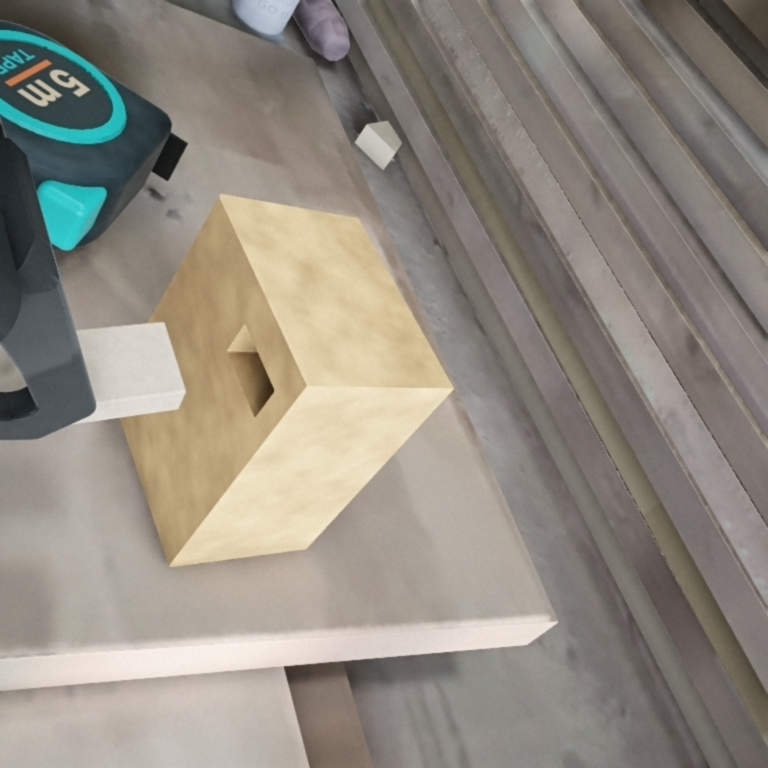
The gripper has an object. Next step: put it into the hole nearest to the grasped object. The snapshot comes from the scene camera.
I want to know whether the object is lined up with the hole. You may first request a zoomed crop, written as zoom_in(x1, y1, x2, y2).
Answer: zoom_in(0, 180, 420, 600)
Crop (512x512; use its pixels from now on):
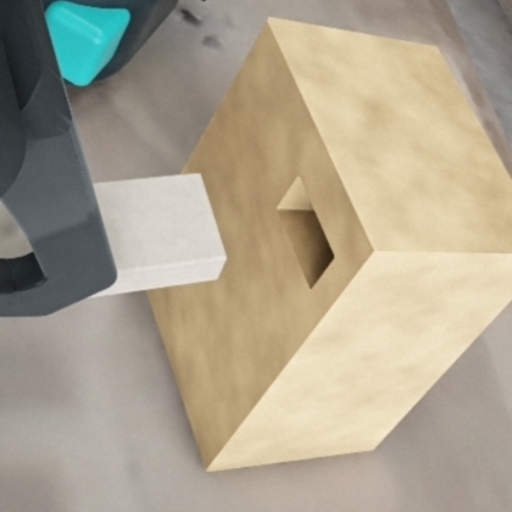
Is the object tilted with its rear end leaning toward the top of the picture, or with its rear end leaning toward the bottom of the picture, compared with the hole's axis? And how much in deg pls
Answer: 8° down
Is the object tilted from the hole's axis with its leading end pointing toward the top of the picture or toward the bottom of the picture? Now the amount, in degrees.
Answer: 8° up
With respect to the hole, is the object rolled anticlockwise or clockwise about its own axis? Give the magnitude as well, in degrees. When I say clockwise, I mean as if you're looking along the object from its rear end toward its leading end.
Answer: 7° clockwise
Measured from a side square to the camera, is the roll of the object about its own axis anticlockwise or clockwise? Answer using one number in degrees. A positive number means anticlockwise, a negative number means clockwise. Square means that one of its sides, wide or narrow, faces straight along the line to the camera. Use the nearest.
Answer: 30
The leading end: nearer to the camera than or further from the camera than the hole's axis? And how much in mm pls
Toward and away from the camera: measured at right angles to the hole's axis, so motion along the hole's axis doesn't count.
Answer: 0.6 mm further
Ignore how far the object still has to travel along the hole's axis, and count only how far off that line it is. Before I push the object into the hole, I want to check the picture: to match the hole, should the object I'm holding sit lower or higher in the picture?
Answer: lower
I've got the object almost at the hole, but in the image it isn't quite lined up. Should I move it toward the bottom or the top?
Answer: bottom
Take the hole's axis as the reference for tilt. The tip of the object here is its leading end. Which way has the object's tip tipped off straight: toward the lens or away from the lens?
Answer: Toward the lens, by 11°.
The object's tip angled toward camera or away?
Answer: toward
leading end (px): [209, 225]
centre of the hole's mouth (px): [304, 231]
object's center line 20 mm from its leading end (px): [94, 239]
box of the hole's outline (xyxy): [276, 174, 335, 290]
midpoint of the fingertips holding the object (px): [59, 246]
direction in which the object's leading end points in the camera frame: [0.85, -0.12, 0.51]
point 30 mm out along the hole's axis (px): [156, 227]
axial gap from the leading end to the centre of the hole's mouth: 19.7 mm
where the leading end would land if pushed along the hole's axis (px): [303, 228]
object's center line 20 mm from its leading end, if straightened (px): [100, 222]
